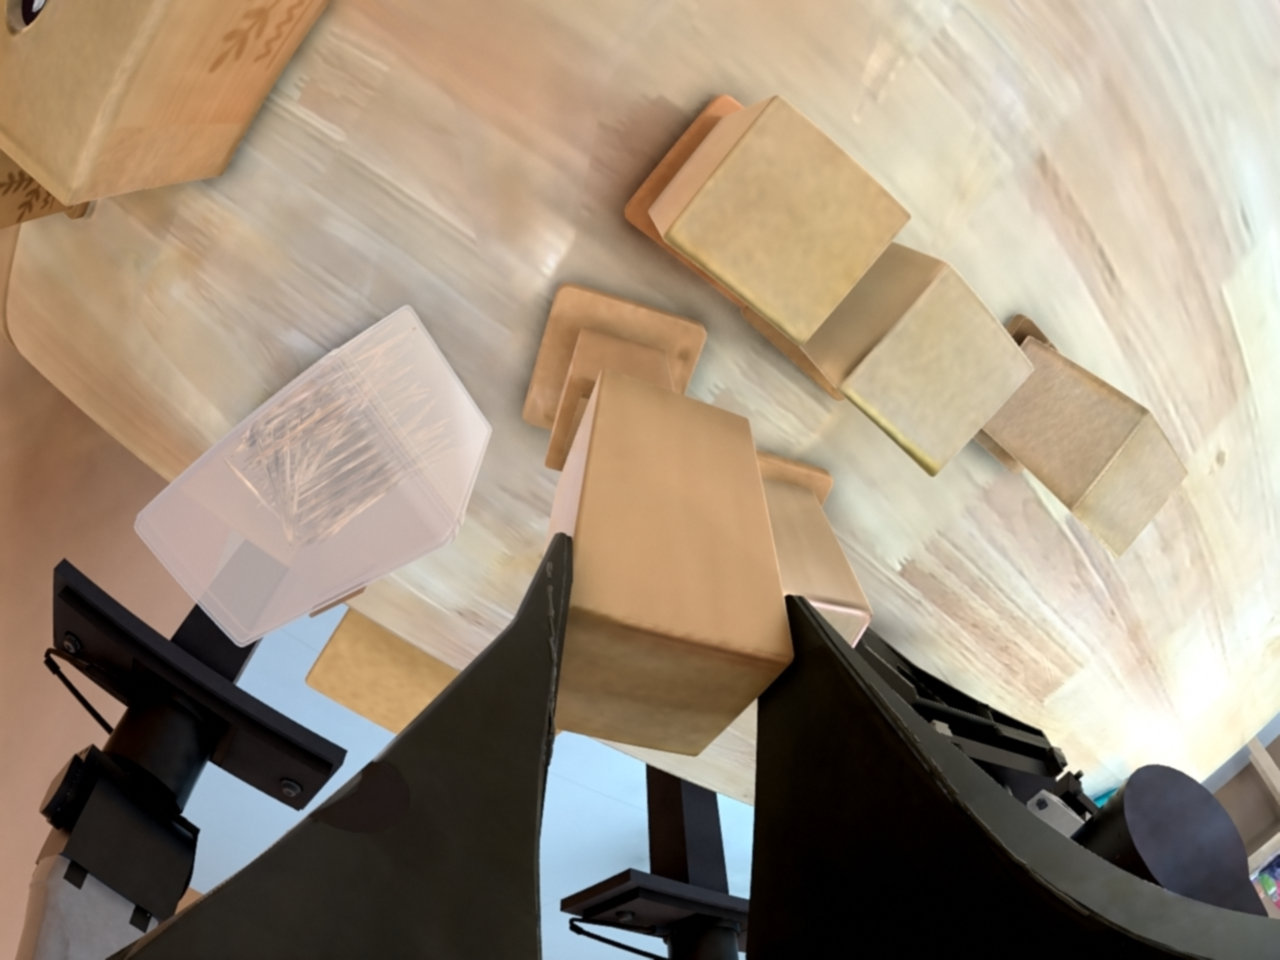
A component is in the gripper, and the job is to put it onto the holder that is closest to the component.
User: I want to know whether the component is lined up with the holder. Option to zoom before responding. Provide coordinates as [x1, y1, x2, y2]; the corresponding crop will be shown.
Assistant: [360, 160, 950, 750]
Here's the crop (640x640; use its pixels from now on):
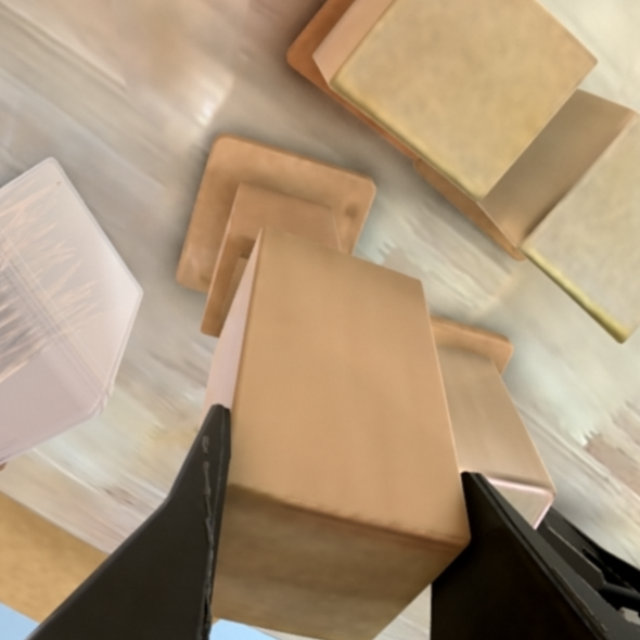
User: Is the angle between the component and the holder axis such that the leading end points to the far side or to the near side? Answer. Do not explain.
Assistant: Near side
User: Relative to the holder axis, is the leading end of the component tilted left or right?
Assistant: Right
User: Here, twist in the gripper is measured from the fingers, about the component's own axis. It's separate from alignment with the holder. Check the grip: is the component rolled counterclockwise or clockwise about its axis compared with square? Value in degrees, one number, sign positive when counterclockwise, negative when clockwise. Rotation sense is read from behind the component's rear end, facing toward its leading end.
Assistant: -2
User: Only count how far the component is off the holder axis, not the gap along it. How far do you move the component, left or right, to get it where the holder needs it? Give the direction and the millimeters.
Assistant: 11.3 mm left
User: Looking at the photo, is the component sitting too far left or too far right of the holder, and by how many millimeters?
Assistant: Too far right, 11.3 mm
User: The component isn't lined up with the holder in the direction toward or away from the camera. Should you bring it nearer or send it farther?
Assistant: Nearer
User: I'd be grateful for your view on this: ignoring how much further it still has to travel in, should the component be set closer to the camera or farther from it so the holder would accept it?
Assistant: closer
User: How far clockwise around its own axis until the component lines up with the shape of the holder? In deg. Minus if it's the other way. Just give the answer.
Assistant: -3
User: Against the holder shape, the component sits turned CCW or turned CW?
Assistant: CW
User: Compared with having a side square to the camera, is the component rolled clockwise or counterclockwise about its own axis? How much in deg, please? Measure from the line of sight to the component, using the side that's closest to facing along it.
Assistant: Clockwise, 20°
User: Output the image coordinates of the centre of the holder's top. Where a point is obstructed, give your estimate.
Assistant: [270, 300]
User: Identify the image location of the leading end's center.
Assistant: [314, 318]
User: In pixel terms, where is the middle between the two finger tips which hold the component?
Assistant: [357, 434]
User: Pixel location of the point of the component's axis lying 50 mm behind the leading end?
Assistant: [310, 464]
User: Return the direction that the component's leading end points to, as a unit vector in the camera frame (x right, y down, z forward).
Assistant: [0.03, -0.62, 0.79]
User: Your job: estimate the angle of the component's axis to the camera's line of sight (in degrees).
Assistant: 36°
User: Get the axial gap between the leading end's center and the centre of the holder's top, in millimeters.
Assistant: 6.3 mm
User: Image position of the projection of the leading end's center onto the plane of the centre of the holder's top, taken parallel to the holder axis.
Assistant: [313, 307]
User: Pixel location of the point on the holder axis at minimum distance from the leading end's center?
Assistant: [269, 311]
